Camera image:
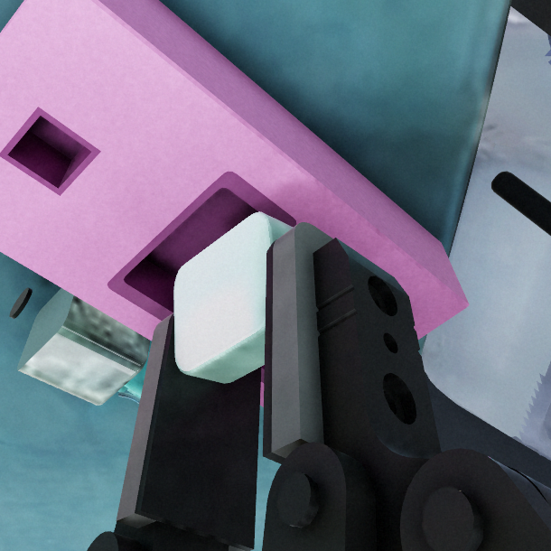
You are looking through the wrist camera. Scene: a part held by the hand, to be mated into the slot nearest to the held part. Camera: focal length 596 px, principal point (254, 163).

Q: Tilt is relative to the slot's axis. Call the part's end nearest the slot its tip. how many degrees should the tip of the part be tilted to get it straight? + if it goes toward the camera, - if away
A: -16°

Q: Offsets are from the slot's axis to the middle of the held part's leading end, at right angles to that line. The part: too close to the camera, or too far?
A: Too close

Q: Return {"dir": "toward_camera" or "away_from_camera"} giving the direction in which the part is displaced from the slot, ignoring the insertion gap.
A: {"dir": "toward_camera"}

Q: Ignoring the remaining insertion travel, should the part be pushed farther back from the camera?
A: Yes.

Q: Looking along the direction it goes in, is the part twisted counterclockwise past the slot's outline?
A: Yes.

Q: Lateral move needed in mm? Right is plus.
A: -7 mm

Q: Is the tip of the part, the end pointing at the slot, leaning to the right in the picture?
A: No
